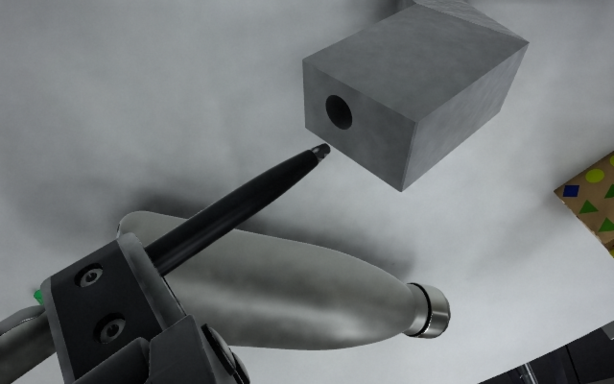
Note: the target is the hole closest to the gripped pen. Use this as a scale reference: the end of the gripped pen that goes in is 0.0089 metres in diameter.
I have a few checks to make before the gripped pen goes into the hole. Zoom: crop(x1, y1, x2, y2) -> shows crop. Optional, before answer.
crop(210, 40, 400, 230)
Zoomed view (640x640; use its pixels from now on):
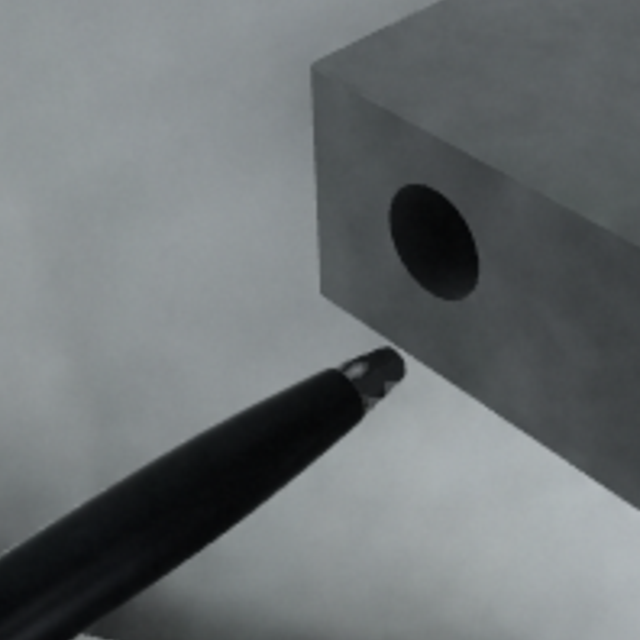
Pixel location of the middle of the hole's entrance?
(432, 243)
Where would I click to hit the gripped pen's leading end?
(396, 360)
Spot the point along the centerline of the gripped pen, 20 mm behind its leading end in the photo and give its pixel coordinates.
(231, 469)
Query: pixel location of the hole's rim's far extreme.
(403, 264)
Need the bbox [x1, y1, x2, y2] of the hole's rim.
[389, 183, 478, 300]
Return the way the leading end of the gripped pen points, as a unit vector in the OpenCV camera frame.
[0.74, -0.52, 0.42]
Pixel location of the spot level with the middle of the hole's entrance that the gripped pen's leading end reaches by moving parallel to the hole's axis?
(476, 308)
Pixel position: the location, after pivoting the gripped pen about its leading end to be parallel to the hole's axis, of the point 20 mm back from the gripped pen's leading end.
(231, 467)
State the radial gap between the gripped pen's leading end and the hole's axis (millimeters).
7.6 mm
